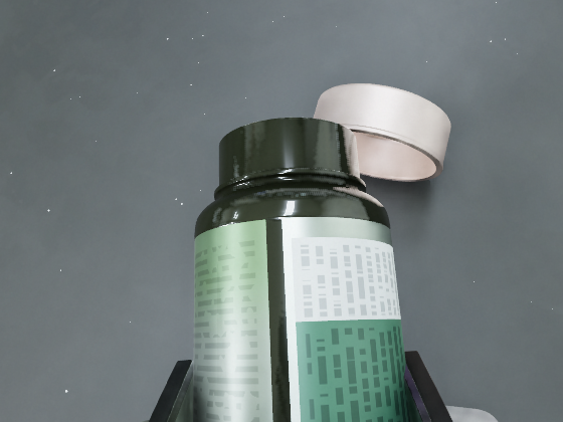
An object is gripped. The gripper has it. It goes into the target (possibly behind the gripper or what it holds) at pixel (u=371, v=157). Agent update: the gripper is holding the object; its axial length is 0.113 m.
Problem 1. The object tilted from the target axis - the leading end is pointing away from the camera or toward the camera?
Away
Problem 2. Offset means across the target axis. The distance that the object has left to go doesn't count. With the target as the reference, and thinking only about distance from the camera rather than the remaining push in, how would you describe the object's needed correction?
Further from the camera
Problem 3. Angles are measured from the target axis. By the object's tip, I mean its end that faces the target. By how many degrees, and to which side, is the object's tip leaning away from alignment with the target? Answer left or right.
19 degrees, left
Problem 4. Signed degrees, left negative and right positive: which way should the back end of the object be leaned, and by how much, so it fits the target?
-19°
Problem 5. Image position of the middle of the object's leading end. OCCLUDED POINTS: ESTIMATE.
(287, 146)
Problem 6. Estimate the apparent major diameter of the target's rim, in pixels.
126 px
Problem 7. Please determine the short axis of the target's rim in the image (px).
39 px
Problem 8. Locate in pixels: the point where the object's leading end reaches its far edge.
(287, 168)
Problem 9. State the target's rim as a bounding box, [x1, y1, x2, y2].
[312, 131, 436, 179]
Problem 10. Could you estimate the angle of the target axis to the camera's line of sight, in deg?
72°
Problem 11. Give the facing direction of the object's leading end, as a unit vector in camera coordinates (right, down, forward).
[-0.04, -0.95, 0.30]
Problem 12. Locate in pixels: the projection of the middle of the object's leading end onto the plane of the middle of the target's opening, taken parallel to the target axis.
(295, 117)
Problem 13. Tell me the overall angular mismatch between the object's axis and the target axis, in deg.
19°
